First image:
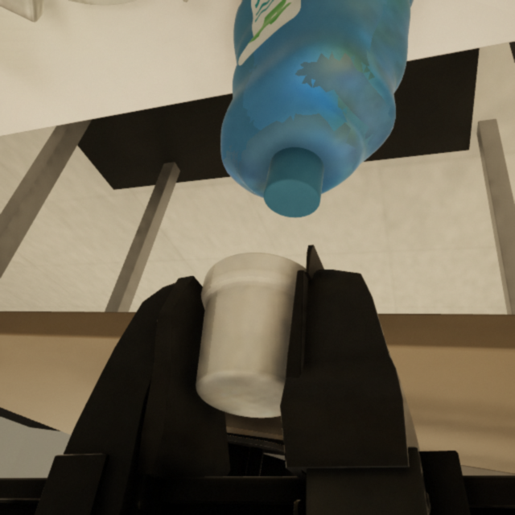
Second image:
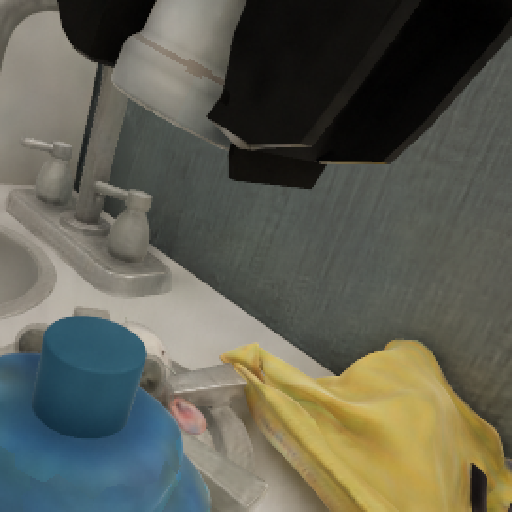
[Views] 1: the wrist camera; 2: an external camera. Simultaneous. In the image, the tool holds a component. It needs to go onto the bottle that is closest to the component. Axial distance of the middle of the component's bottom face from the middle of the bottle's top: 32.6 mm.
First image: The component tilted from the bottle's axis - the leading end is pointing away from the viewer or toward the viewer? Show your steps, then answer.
If it were straight, the component would be seen about 61° from end-on
It's seen about 53° from end-on
Its tail end leans 61 - 53 = 8° toward the viewer, so its leading end points away from the viewer
=> Away

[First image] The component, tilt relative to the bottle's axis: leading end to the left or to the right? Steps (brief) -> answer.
Leading end at [262, 290]
20 mm back along its center line: [250, 377]
If it were straight, that would be at [245, 382]
The difference has a component of 4.4 px to the right
At about 5.38 px/mm, that's 4.4 / 5.38 = 0.8 mm
Its tail end leans asin(0.8 / 20) = 2° that way, so its leading end points to the left
=> Left

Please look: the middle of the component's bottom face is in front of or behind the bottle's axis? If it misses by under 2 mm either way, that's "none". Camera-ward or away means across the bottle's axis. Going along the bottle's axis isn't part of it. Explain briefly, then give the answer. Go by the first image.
The first image: leading end at [262, 290], bottle at [291, 200]
The second image: leading end at [198, 124], bottle at [97, 340]
Let g be the gap along the axis, d the offset away from the first image's camera, and s the offset to the right in the first image
s ≈ -3.2 mm
In the first image it looks 19.7 mm out along the axis: 0.75 g + 0.66 d + 0.01 s = 19.7
In the second image it looks 5.8 mm across the axis (right is positive): -0.94 d + 0.34 s = 5.8
Solving: g = 32.8 mm, d = -7.3 mm
=> In front

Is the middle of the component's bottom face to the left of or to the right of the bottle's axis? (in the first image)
Left
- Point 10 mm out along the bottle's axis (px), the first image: [286, 229]
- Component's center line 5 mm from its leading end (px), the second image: [215, 87]
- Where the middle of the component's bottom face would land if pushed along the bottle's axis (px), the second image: [137, 332]
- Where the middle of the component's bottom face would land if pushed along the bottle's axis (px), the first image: [282, 179]
